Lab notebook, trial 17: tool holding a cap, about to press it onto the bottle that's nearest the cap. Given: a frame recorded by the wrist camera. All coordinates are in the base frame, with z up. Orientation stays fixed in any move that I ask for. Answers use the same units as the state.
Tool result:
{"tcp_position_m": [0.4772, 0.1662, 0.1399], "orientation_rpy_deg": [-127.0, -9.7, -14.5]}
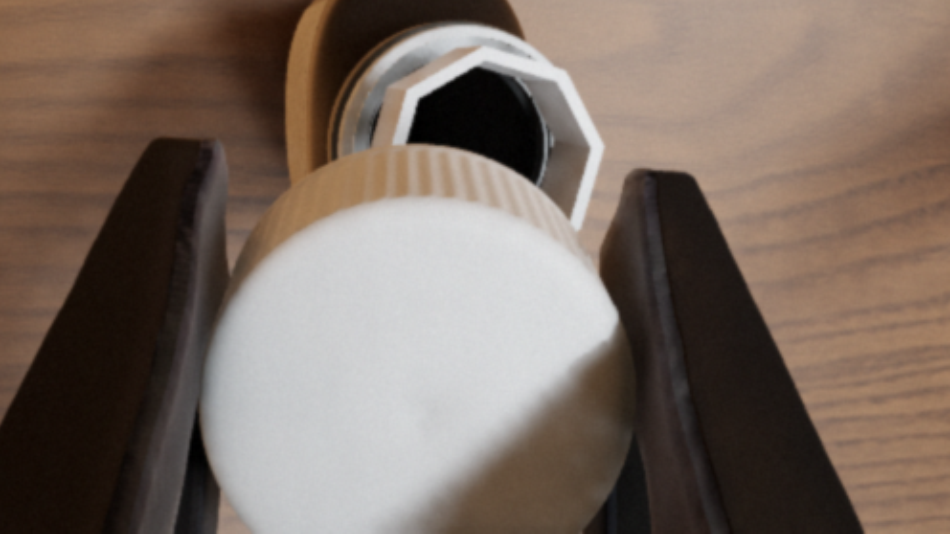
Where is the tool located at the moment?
[0.4772, 0.1662, 0.1399]
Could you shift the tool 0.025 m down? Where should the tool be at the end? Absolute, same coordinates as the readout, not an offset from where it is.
[0.4772, 0.1662, 0.1149]
